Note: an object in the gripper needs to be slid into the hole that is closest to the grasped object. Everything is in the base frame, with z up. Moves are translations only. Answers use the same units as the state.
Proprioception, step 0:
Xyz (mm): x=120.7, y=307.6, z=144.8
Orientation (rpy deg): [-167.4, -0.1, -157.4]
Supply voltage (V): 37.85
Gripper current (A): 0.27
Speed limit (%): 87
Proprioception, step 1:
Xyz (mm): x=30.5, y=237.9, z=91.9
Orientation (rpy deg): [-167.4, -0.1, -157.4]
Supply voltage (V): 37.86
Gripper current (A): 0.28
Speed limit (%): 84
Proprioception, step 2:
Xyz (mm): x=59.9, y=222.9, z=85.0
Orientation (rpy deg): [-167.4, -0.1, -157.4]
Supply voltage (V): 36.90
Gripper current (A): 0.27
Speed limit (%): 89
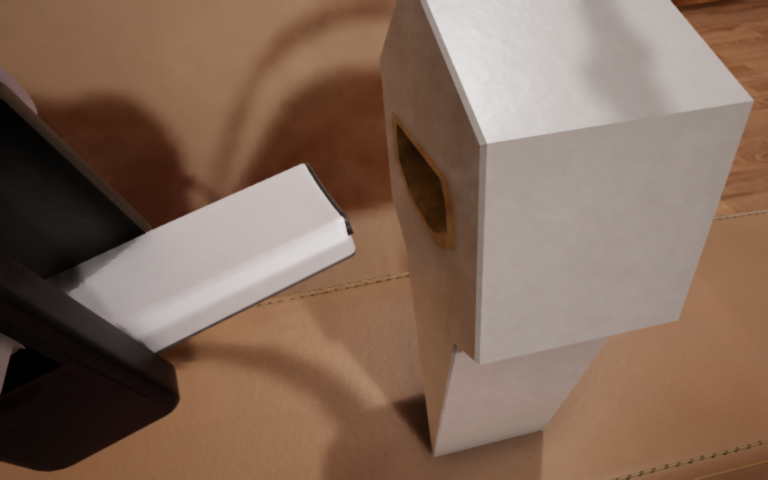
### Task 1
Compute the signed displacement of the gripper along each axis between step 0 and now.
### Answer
x=-60.8, y=-84.7, z=-59.8

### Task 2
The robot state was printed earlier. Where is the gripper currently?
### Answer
x=59.9, y=222.9, z=85.0
